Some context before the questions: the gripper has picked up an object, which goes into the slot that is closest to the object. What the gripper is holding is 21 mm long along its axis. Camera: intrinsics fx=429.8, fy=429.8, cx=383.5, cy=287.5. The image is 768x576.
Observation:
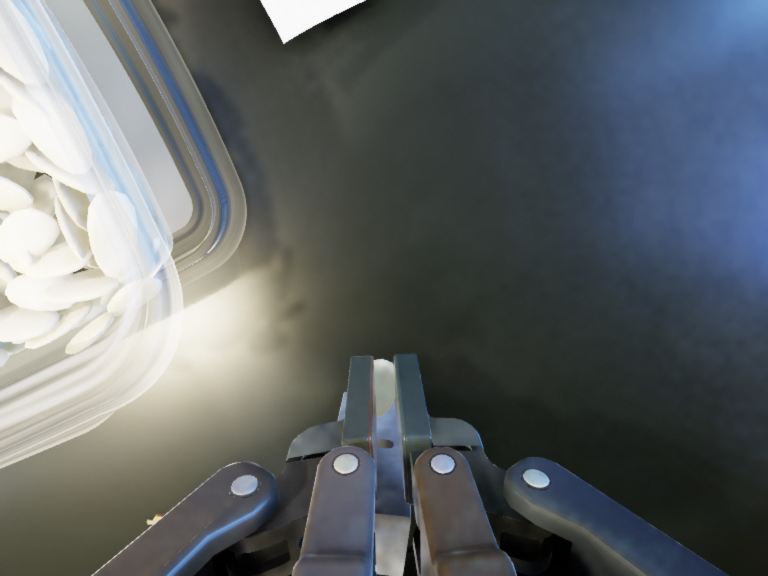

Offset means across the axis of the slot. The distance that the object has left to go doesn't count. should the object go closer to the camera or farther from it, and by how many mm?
closer to the camera, 0.8 mm

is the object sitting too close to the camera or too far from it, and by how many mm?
too far from the camera, 0.8 mm

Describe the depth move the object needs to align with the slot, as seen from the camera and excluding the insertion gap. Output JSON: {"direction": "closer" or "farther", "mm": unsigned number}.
{"direction": "closer", "mm": 0.8}

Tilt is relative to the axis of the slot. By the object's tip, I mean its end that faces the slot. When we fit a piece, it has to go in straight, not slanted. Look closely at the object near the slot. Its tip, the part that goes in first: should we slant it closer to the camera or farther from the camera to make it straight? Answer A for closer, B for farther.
A

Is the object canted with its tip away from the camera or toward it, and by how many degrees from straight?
Tip away from the camera, 5.4°

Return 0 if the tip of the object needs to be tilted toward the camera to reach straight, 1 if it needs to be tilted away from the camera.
0
